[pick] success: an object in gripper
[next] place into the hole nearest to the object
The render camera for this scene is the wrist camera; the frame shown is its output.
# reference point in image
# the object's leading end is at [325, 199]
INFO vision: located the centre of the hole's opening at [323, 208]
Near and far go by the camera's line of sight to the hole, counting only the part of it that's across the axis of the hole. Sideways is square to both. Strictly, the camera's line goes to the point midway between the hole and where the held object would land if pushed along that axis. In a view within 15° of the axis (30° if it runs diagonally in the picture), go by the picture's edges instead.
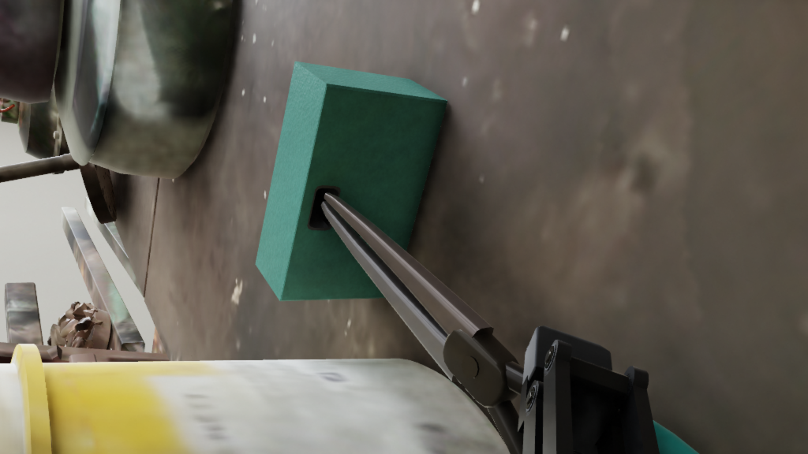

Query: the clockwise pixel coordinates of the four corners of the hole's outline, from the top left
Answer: [317, 187], [339, 189], [330, 228], [308, 227]
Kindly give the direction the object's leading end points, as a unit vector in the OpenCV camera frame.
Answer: [-0.56, -0.54, 0.62]
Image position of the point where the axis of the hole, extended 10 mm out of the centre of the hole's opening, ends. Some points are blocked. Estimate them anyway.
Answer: [335, 220]
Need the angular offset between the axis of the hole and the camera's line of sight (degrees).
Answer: 34°
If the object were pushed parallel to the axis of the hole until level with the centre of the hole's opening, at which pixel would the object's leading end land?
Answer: [320, 194]
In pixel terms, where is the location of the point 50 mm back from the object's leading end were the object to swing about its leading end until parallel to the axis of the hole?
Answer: [391, 267]
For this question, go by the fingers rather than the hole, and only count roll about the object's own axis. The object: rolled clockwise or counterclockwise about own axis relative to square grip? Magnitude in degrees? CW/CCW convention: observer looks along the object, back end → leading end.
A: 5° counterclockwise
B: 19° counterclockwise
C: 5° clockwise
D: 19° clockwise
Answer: C
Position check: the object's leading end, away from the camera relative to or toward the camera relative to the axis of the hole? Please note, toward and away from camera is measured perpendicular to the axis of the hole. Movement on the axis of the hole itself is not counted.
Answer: toward
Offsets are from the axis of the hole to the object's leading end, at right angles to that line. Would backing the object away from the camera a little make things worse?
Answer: No
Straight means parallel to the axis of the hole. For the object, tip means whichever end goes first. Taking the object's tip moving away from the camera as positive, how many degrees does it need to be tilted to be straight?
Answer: 12°
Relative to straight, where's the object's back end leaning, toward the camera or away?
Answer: It's leaning away from the camera.
